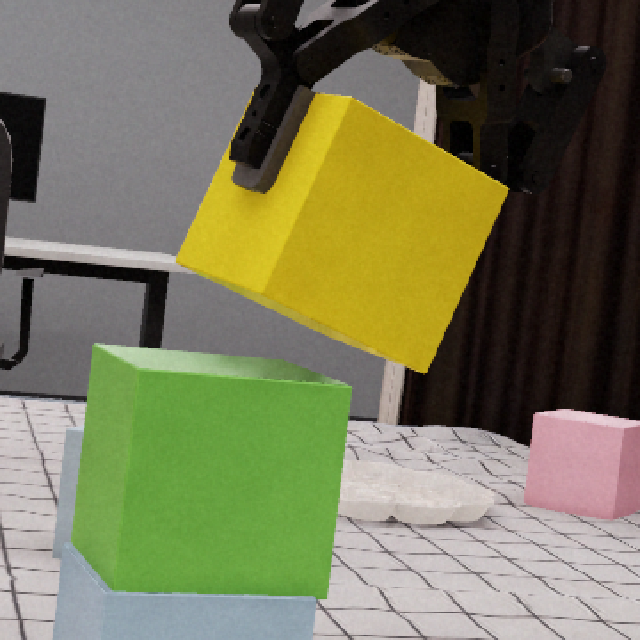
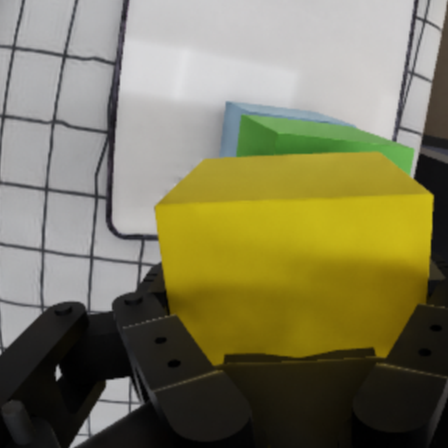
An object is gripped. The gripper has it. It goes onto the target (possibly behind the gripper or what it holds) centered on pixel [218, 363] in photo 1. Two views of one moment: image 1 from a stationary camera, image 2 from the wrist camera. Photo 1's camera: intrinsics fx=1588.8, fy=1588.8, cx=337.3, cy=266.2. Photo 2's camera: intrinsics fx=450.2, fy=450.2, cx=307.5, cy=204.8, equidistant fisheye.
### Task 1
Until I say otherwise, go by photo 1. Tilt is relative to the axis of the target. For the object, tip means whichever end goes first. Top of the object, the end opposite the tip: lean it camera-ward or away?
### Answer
Camera-ward
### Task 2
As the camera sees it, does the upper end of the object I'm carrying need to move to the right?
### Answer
No
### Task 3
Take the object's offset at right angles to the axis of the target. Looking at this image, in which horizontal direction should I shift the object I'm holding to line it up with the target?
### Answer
To the left.
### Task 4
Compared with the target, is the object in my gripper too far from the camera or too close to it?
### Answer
It's too far from the camera.
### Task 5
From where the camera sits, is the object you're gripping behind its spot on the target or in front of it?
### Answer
Behind
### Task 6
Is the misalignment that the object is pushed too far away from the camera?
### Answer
Yes
